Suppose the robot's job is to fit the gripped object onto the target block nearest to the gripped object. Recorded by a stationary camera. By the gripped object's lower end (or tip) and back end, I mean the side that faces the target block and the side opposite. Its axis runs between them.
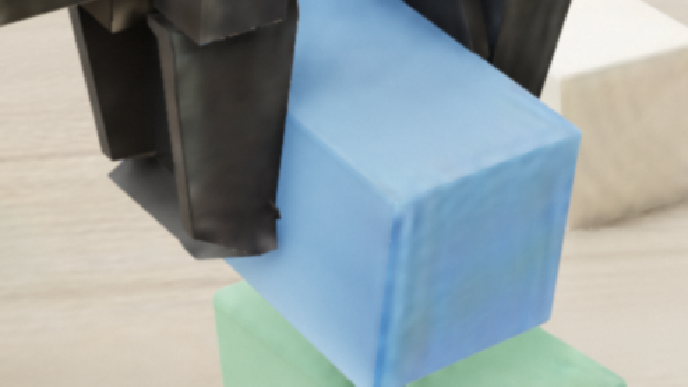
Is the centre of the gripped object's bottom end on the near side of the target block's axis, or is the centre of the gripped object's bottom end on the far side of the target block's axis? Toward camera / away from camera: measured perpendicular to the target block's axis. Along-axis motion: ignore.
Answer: near side
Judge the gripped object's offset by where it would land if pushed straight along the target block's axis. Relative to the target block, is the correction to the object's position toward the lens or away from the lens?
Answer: Away from the lens
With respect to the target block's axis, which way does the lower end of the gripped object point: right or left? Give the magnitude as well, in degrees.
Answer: 10° left
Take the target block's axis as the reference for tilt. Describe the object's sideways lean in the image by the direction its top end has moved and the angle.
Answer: Right, 10°
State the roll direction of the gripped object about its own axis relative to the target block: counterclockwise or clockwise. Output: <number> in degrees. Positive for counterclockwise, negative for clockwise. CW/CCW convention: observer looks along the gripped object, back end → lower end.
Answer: +5
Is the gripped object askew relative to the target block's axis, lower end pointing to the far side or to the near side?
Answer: far side
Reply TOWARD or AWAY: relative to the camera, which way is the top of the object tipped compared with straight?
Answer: TOWARD
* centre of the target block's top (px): (408, 331)
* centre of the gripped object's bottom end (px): (322, 234)
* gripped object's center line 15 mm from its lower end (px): (331, 137)
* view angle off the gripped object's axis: 53°
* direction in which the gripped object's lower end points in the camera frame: [-0.13, 0.86, 0.50]
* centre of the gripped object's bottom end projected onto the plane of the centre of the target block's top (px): (334, 347)
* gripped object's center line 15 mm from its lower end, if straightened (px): (310, 126)
